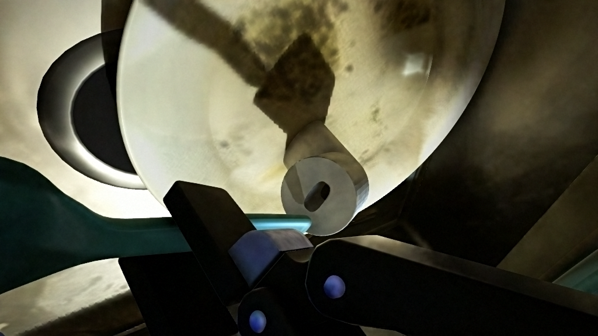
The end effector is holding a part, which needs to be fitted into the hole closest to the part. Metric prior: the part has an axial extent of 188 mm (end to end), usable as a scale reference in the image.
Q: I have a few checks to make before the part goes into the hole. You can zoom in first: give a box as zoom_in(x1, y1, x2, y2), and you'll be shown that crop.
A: zoom_in(200, 146, 390, 336)
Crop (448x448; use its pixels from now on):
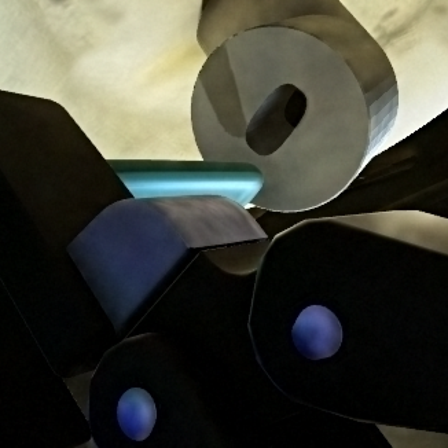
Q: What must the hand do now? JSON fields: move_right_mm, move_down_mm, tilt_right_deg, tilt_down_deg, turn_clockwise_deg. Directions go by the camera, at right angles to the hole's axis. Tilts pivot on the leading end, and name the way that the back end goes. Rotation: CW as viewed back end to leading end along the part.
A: {"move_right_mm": 5.1, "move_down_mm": -17.1, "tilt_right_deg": 4, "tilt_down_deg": 15, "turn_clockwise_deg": 0}
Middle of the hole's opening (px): (275, 120)
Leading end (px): (252, 188)
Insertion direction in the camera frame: [0.39, -0.12, 0.91]
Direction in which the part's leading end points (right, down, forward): [0.44, 0.14, 0.89]
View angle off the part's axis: 25°
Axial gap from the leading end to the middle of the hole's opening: 2.3 mm
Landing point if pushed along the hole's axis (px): (255, 186)
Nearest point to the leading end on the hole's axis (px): (272, 122)
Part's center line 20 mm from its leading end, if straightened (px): (218, 215)
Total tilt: 15°
